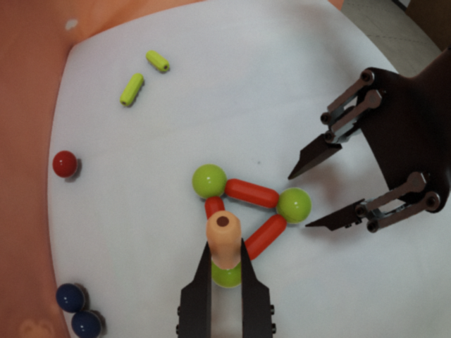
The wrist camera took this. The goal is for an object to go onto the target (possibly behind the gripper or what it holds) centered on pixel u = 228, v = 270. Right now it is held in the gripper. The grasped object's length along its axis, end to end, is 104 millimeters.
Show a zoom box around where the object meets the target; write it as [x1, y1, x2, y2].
[160, 220, 260, 320]
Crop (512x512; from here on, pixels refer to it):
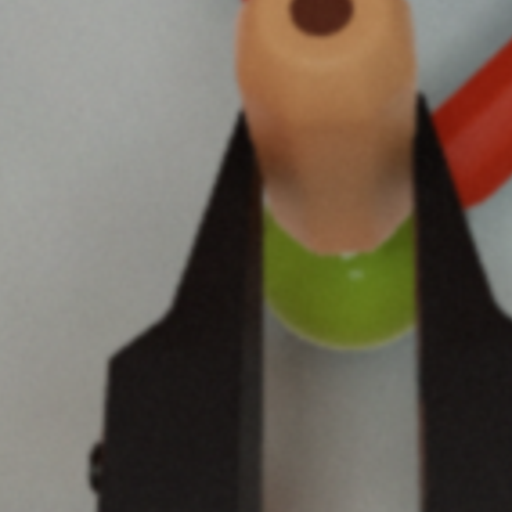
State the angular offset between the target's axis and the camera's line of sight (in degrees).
6
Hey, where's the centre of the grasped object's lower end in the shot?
(350, 268)
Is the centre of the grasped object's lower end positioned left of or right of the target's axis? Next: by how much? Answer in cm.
0.0 cm
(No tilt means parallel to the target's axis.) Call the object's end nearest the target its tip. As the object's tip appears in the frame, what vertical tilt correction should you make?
Tip tilted up
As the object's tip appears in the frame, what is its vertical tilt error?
Tip tilted down
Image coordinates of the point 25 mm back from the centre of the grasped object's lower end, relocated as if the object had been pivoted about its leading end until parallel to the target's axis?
(345, 288)
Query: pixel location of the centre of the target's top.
(348, 262)
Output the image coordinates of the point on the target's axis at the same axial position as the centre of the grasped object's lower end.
(347, 267)
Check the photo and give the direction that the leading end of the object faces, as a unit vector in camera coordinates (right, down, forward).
[0.05, 0.71, 0.71]
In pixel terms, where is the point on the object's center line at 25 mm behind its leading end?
(343, 210)
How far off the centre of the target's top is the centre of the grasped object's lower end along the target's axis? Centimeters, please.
Unclear when looking along the axis: about 0 to 1.3 cm. A look from the side would settle it.
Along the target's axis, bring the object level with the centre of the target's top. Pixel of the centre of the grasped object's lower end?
(351, 263)
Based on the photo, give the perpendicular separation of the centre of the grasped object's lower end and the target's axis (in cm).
0.0
